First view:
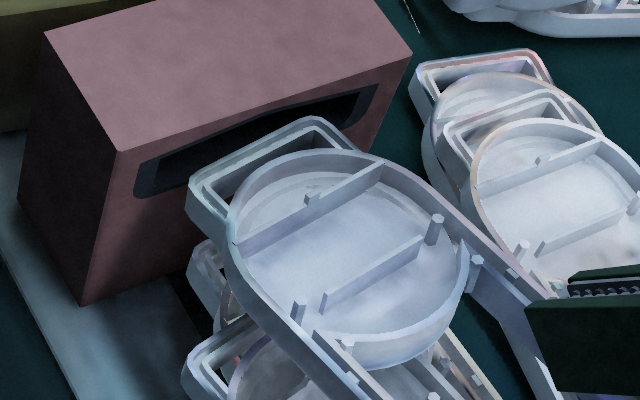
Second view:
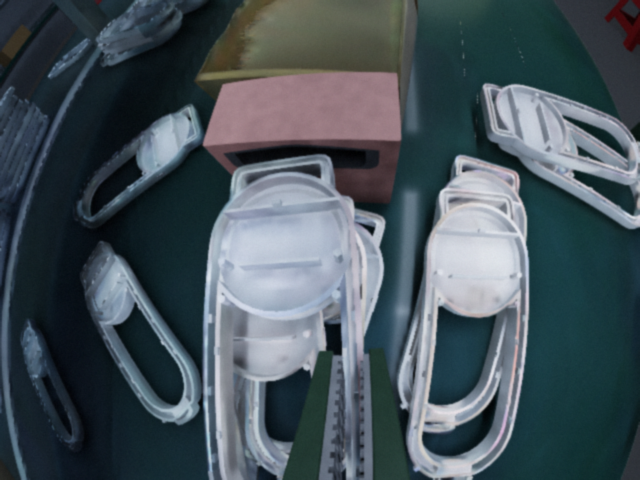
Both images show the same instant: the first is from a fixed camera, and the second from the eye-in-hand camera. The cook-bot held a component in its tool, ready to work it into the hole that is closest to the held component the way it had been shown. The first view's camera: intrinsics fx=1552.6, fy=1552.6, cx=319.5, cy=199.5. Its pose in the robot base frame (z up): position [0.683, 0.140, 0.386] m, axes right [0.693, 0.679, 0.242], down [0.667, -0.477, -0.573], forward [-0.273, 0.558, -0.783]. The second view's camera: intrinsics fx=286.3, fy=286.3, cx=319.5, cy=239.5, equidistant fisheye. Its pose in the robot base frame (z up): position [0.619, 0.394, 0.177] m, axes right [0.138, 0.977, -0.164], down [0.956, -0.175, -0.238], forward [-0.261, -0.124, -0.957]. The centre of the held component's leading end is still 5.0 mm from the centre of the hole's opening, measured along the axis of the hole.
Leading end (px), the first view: (247, 157)
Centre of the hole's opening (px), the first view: (259, 136)
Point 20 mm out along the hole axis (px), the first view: (296, 192)
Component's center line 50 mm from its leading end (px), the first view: (371, 277)
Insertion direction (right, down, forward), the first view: [-0.52, -0.76, 0.40]
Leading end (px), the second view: (283, 165)
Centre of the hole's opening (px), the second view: (298, 157)
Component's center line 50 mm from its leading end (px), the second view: (280, 265)
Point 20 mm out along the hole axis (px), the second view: (293, 194)
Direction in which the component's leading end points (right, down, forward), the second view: [-0.03, -0.93, 0.37]
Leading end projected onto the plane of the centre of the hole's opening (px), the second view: (284, 156)
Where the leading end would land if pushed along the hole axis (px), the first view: (238, 143)
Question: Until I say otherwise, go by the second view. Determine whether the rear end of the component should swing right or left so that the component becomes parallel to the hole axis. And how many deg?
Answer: Left, 6°
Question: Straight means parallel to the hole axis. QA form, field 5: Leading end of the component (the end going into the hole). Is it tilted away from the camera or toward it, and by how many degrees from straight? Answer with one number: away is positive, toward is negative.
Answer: 10°
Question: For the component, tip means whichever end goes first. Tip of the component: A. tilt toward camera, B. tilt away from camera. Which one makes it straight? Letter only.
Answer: A
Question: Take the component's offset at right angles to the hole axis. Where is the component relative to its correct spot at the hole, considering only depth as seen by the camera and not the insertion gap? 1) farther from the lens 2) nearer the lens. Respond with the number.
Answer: 1
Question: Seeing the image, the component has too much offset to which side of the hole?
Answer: The left
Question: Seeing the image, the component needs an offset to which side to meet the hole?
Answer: The right
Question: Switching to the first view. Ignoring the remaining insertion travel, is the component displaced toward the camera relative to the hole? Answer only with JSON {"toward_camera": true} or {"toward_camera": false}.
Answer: {"toward_camera": true}
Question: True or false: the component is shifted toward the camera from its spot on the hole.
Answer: True
